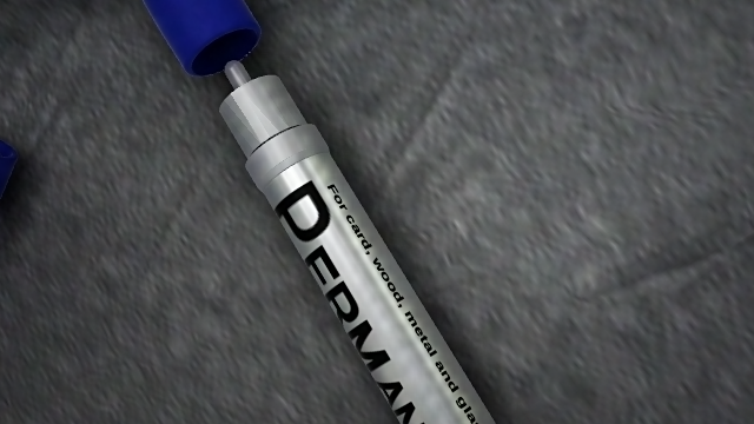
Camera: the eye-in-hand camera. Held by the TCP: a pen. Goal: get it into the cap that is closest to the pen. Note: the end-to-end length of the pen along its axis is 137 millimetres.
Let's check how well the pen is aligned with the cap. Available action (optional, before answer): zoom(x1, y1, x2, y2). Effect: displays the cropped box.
zoom(60, 0, 340, 280)
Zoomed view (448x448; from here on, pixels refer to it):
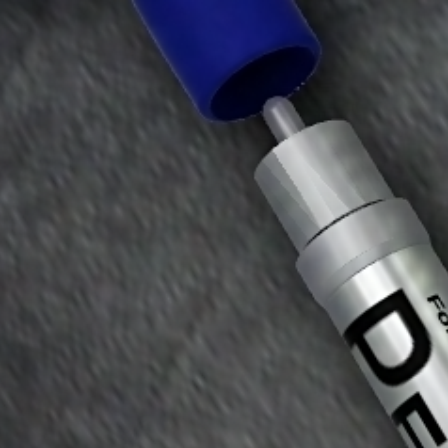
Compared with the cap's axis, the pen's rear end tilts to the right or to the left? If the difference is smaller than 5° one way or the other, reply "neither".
neither
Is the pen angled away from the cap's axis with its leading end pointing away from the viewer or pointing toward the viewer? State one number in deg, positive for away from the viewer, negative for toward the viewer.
1
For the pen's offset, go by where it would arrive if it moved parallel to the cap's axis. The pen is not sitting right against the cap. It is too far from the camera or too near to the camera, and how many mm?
Too near to the camera, by 1.6 mm.
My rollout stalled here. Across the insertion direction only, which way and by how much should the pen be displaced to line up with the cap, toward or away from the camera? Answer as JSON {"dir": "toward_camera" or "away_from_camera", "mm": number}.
{"dir": "away_from_camera", "mm": 1.6}
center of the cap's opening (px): (263, 83)
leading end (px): (271, 99)
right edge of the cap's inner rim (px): (314, 52)
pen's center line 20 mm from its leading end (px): (355, 239)
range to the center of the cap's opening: 16.1 cm
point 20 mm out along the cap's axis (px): (348, 221)
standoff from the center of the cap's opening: 2.8 mm
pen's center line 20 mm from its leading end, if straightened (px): (357, 239)
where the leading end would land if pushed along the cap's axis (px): (259, 79)
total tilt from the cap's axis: 1°
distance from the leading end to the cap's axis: 1.6 mm
